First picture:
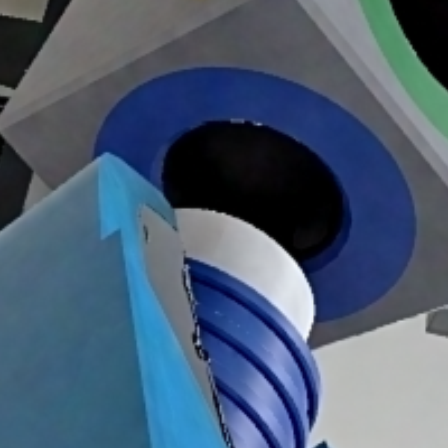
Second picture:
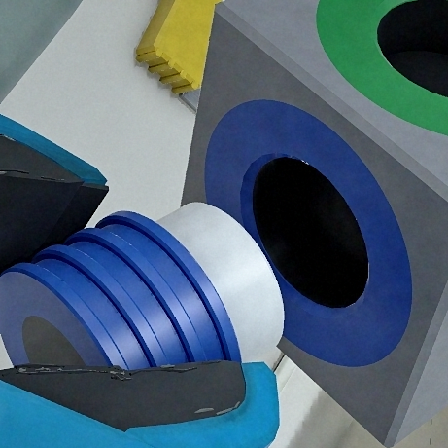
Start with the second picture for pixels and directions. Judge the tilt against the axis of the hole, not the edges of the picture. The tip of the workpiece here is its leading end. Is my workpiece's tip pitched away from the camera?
No.
